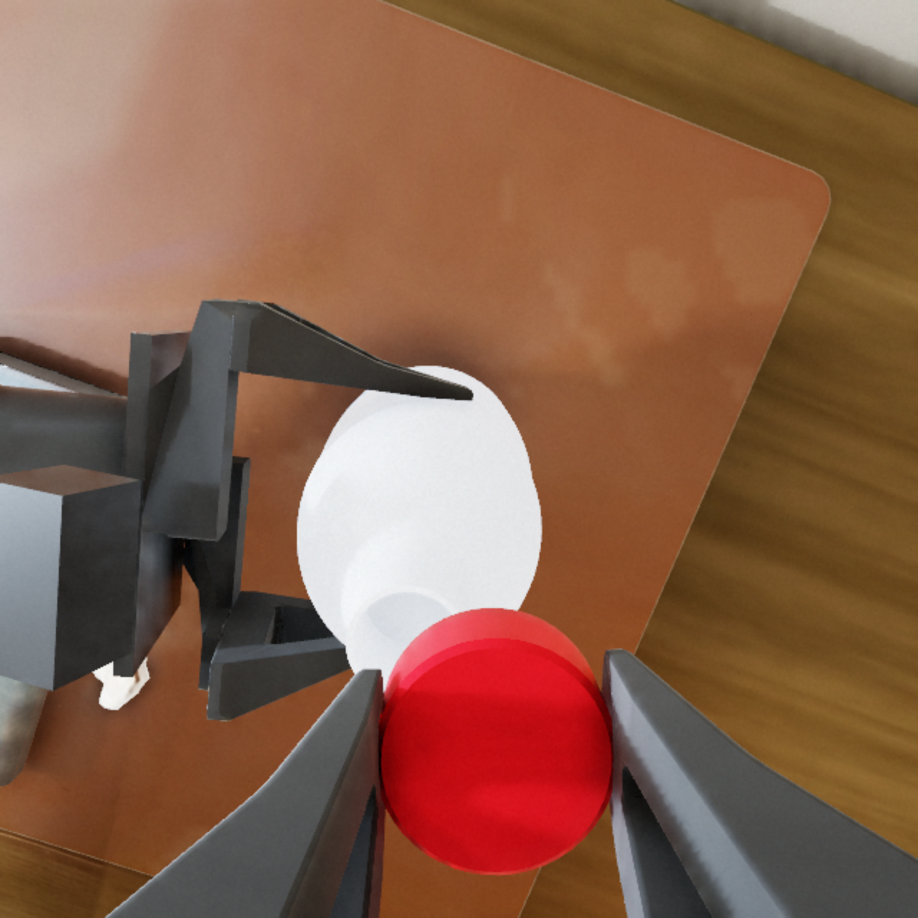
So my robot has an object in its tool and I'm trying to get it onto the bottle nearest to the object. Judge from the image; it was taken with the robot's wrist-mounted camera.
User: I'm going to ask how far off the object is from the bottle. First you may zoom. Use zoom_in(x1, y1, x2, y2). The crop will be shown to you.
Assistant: zoom_in(230, 398, 750, 918)
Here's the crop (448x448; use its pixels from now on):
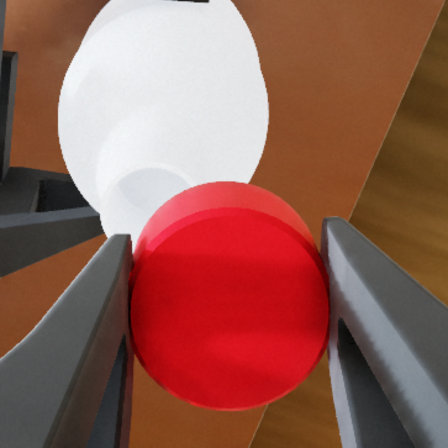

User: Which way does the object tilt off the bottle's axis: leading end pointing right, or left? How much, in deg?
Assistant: right, 1°

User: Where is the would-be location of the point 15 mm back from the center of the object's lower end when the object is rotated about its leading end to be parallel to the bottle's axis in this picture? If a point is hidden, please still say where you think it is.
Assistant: [230, 320]

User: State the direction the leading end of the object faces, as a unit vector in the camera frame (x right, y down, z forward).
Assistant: [0.00, -0.07, 1.00]

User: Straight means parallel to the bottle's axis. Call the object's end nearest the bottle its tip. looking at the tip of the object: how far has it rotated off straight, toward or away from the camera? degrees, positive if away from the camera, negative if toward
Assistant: +5°

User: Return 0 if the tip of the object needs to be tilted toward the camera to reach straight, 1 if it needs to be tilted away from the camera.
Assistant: 0

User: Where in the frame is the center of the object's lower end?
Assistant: [225, 272]

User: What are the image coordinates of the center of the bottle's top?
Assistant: [152, 212]

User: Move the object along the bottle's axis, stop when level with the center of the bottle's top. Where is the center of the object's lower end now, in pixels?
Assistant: [214, 175]

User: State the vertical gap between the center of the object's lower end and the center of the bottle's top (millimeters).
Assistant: 49.3 mm

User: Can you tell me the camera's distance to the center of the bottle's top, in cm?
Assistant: 17.4 cm

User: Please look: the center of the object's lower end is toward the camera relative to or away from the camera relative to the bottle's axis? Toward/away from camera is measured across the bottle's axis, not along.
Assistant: toward

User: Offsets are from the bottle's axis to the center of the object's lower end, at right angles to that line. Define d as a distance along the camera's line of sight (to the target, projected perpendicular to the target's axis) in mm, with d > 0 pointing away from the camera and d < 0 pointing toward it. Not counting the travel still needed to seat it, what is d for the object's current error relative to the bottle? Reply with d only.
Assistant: -9.3
